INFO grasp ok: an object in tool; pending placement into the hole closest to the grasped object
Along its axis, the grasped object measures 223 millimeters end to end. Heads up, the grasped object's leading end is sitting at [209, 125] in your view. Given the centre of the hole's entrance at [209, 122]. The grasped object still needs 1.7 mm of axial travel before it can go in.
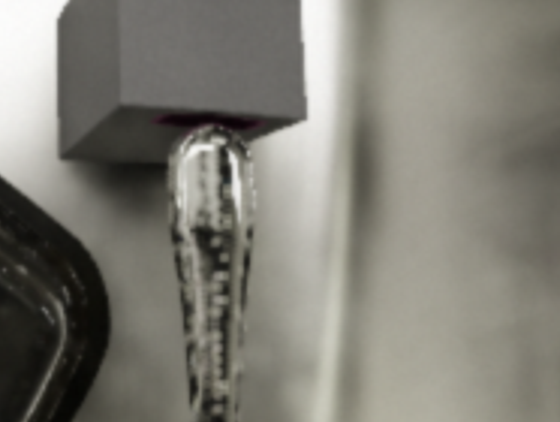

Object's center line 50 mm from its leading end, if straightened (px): [212, 339]
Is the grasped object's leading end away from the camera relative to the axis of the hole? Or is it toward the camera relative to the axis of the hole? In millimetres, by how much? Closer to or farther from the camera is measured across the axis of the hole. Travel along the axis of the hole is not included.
Unclear from this view: somewhere between 12.0 mm toward and 3.0 mm away. I'd look again from closer, or from another side.
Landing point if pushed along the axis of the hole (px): [209, 118]
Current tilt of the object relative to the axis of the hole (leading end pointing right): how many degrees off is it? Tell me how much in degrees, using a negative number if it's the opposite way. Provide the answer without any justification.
-1
